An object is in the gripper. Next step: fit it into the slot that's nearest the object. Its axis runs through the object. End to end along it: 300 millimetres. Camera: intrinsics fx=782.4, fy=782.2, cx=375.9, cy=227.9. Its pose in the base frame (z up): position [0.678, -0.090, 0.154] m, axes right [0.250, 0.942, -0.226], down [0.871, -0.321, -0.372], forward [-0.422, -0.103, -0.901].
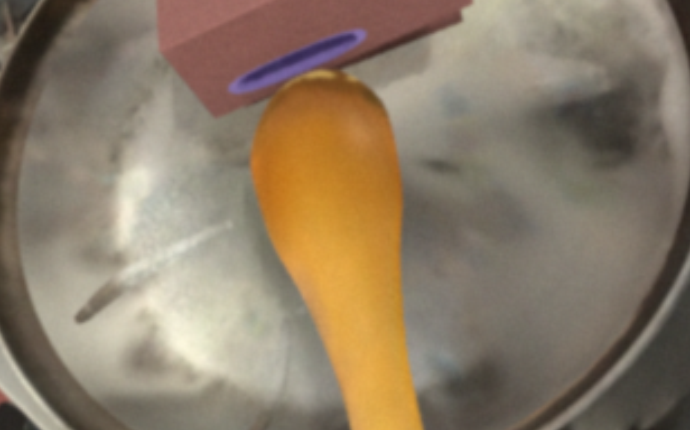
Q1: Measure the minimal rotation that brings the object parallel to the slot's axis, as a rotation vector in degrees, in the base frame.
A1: [0, -4, 0]
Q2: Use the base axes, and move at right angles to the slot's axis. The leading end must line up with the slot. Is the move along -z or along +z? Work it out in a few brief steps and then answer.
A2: Move right ≈ -0.8 mm, along [0.04, 0.98, -0.19]
Move farther from the camera ≈ -3.4 mm, along [0.21, -0.20, -0.96]
z: -0.8 × -0.19 + -3.4 × -0.96 = 3.4 mm
Answer: +z
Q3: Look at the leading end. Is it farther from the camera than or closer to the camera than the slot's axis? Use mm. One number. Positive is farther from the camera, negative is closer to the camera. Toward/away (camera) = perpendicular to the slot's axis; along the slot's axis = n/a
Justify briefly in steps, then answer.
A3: Leading end at (302, 78), slot at (296, 62)
Gap along the axis ≈ 4.0 mm
Pushed straight in, it lands at (301, 70)
Its miss has a component of 8.2 px farther from the camera
Scale that way ≈ 2.42 px/mm
Offset = 8.2 / 2.42 = 3.4 mm
Answer: 3.4
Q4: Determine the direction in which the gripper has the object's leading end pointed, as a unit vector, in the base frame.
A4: [-0.99, 0.00, -0.14]
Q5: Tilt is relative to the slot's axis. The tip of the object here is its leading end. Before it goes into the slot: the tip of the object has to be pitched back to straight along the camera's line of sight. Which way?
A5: Away from the lens
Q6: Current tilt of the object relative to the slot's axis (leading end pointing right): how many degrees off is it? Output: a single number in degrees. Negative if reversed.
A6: -1
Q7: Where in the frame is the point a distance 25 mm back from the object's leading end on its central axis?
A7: (316, 135)
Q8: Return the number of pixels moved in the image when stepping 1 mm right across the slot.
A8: 3.1
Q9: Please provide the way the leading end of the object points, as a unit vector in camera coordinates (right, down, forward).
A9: [-0.22, -0.81, 0.55]
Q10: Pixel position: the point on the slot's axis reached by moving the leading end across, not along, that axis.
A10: (298, 70)
